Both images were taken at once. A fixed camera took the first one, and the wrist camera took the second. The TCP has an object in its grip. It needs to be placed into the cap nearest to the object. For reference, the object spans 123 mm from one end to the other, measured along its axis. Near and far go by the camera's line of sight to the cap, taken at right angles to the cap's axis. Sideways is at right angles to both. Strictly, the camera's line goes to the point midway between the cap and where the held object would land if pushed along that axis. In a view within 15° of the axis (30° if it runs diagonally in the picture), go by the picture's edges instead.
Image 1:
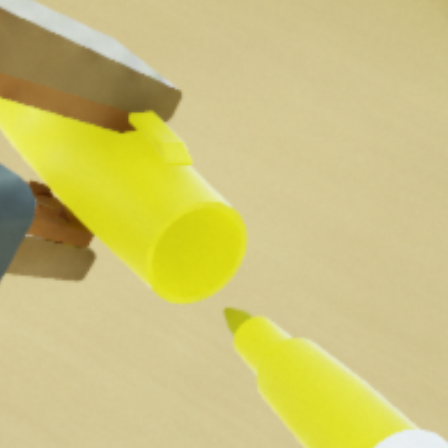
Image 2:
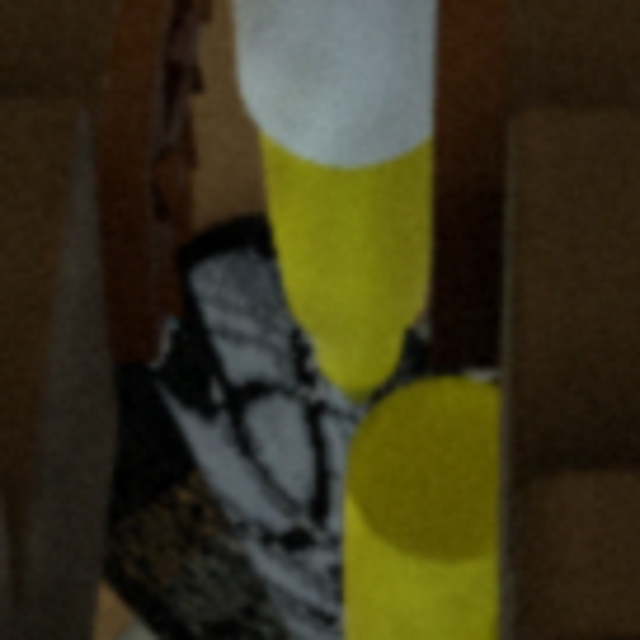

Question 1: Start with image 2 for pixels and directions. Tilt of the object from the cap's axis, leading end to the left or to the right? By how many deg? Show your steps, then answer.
Leading end at (359,398)
30 mm back along its center line: (352,140)
If it were straight, that would be at (356,137)
The difference has a component of 3.9 px to the left
At about 18.02 px/mm, that's 3.9 / 18.02 = 0.2 mm
Its tail end leans asin(0.2 / 30) = 0° that way
=> 0°

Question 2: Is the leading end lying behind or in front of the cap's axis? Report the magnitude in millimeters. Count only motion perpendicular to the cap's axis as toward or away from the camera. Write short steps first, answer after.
Image 2: leading end at (359,398), cap at (450,468)
Image 1: leading end at (227,310), cap at (197,253)
Let g be the gap along the axis, d the offset away from image 2's camera, and s the offset to the right in image 2
s ≈ -5.8 mm
In image 2 it looks 4.2 mm out along the axis: 0.46 g + 0.89 d + 0.03 s = 4.2
In image 1 it looks 7.1 mm out along the axis: 0.66 g + 0.07 d - 0.75 s = 7.1
Solving: g = 3.9 mm, d = 2.9 mm
=> 2.9 mm behind

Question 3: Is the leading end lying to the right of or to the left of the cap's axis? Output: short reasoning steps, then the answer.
Leading end at (359,398), cap at (450,468)
Gap along the axis ≈ 3.8 mm
Pushed straight in, it lands at (359,427)
Its miss has a component of 90.9 px to the left
Scale that way ≈ 15.69 px/mm
Offset = 90.9 / 15.69 = 5.8 mm
=> left
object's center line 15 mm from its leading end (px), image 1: (294,375)
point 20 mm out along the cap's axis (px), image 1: (285,338)
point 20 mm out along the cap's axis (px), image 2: (455,309)
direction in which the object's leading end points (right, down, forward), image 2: [-0.05, 0.61, 0.79]
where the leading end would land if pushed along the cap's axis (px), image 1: (210,294)

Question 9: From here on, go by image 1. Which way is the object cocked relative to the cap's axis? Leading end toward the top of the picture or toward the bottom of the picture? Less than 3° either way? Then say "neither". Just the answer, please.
neither
